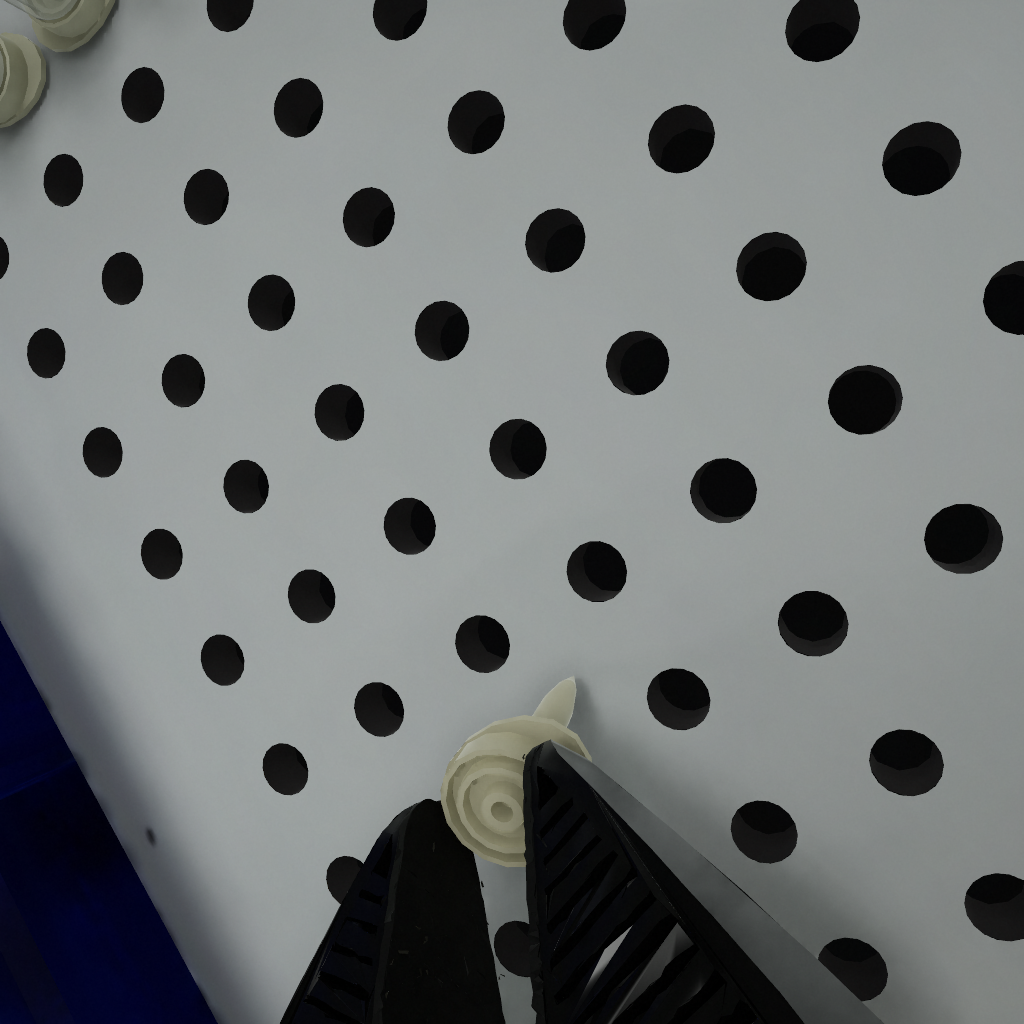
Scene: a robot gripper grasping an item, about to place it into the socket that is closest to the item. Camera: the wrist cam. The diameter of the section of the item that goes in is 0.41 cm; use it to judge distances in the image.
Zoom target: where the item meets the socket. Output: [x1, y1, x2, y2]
[410, 440, 790, 820]
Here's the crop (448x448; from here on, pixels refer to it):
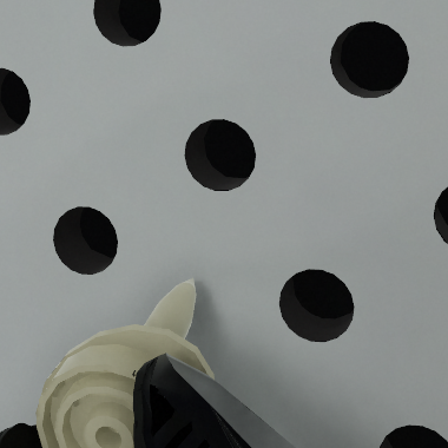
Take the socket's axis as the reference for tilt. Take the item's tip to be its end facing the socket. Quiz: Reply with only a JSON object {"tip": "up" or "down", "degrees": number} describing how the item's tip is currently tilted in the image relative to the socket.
{"tip": "up", "degrees": 11}
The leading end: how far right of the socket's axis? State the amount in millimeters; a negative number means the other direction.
-2.9
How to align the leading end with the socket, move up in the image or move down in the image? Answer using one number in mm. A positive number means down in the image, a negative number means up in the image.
-17.0
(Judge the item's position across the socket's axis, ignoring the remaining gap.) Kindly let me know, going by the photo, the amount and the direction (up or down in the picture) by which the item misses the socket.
Down, 17.0 mm
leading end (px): [193, 277]
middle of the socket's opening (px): [219, 155]
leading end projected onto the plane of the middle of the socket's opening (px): [198, 272]
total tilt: 11 degrees
